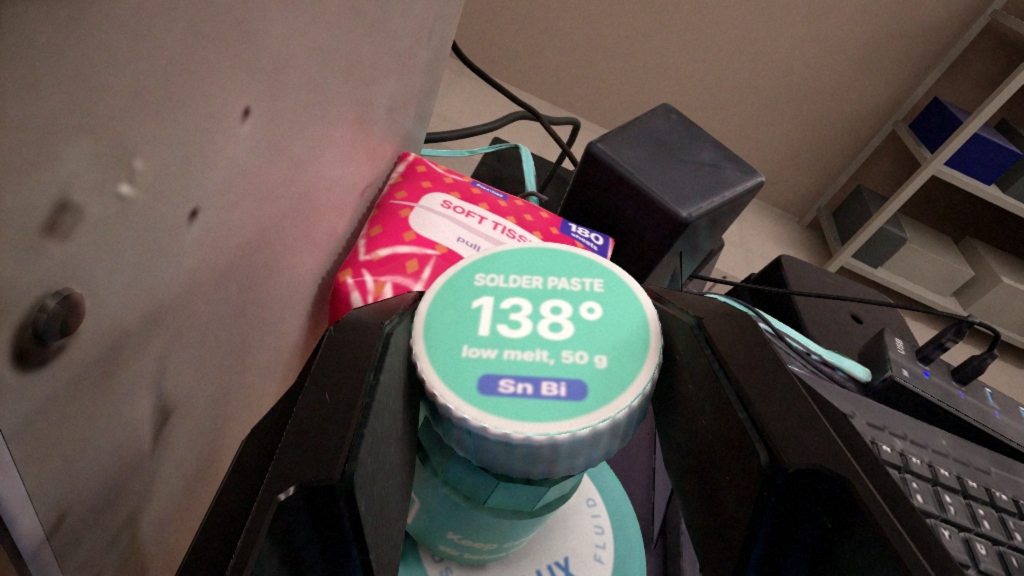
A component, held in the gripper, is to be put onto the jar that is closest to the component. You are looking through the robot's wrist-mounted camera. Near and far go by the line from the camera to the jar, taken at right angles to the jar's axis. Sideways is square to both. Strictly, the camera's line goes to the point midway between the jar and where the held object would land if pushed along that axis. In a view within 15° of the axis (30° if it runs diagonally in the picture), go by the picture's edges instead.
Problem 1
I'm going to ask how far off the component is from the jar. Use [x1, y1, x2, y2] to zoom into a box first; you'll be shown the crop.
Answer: [350, 230, 680, 560]
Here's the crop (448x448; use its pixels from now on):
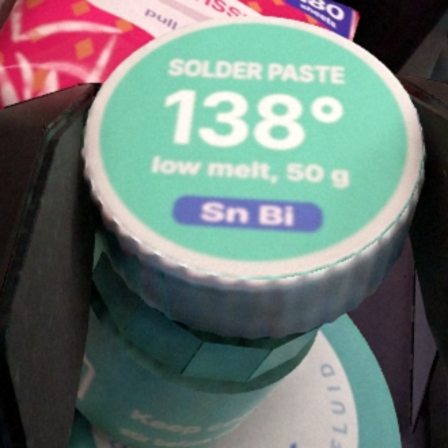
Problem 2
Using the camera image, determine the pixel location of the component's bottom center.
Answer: (250, 191)
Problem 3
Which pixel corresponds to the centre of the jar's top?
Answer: (229, 230)
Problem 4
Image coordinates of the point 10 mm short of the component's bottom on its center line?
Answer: (252, 139)
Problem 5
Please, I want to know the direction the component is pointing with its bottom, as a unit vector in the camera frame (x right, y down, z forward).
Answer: [0.01, 0.69, 0.73]
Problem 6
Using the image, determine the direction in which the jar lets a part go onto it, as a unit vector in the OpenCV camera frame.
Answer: [-0.34, 0.69, 0.64]
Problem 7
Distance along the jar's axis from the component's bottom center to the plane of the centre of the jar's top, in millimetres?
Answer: 8 mm
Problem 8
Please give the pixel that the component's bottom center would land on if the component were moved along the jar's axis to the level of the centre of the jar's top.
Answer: (226, 230)
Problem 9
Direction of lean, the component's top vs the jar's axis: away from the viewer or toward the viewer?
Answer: Toward
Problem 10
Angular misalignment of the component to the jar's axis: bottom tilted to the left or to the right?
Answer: Right
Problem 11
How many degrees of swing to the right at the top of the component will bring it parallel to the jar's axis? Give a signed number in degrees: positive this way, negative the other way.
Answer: 17
